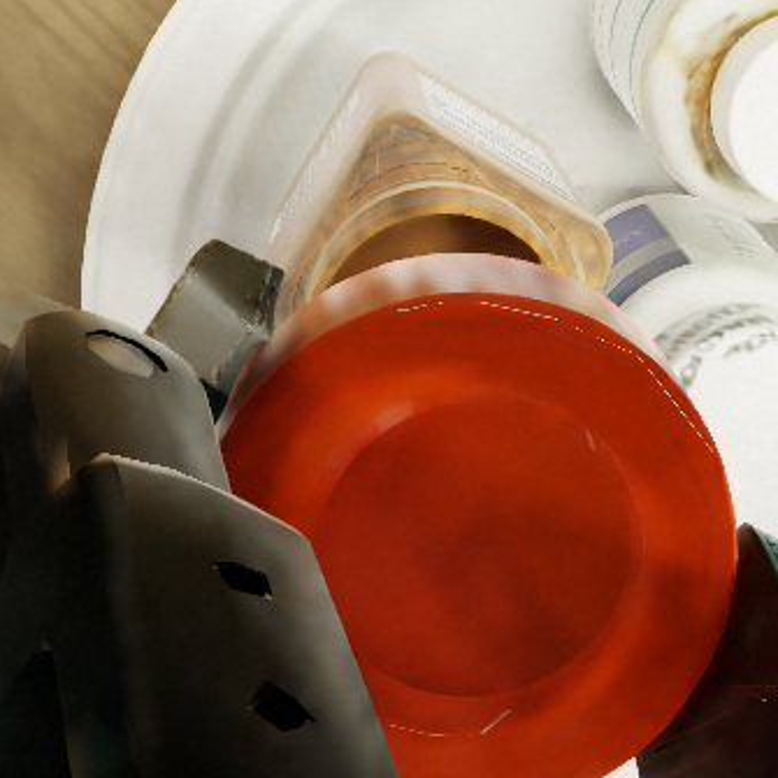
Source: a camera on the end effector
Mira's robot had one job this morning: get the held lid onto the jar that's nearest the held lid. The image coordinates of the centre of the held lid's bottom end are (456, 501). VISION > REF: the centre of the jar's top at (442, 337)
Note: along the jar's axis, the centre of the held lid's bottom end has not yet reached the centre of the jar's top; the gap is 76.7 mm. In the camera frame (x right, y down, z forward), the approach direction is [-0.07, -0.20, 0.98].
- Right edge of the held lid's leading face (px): (706, 464)
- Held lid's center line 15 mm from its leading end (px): (465, 563)
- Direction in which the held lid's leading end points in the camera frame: [-0.06, -0.14, 0.99]
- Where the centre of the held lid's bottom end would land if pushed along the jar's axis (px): (426, 278)
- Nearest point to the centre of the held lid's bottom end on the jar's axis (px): (478, 588)
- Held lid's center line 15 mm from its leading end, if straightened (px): (465, 574)
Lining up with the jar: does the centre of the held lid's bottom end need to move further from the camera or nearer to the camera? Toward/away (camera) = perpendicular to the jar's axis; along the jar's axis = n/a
Further
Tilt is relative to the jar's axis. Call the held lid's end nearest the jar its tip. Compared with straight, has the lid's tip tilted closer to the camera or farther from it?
Farther from the camera.
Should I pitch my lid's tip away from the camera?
No.
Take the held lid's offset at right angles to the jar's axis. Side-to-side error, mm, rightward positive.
-0.9 mm
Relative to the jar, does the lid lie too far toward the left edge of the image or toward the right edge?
It lies too far toward the left edge.
